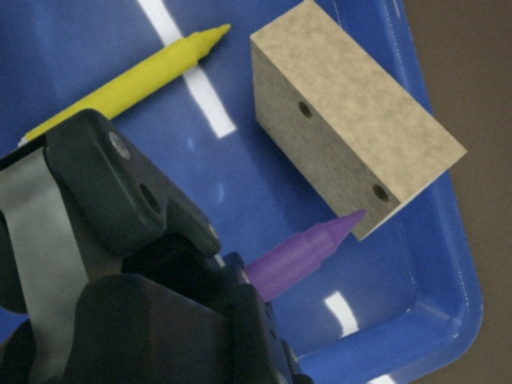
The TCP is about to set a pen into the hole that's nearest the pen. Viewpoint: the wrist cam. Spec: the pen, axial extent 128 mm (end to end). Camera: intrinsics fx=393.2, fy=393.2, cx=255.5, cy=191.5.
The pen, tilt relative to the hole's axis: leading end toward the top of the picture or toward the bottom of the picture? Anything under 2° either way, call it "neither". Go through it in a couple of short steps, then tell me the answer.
Leading end at [366, 210]
50 mm back along its center line: [260, 280]
If it were straight, that would be at [265, 287]
The difference has a component of 9.0 px toward the top of the picture
At about 2.7 px/mm, that's 9.0 / 2.7 = 3.3 mm
Its rear end leans asin(3.3 / 50) = 4° that way, so its leading end points toward the bottom of the picture
Final answer: Down

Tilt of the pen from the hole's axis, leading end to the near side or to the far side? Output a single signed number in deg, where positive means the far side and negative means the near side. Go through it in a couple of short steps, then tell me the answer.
If it were straight, the pen would be seen about 70° from end-on
It's seen about 70° from end-on
Its rear end leans 70 - 70 = 0°
Final answer: 0

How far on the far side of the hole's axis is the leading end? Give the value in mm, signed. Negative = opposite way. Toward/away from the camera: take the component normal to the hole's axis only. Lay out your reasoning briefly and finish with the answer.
Leading end at [366, 210], hole at [380, 193]
Gap along the axis ≈ 5.5 mm
Pushed straight in, it lands at [376, 202]
Its miss has a component of 8.8 px to the far side
Scale that way ≈ 1.01 px/mm
Offset = 8.8 / 1.01 = 8.7 mm
Final answer: 8.7

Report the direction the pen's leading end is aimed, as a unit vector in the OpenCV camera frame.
[0.84, -0.53, 0.14]
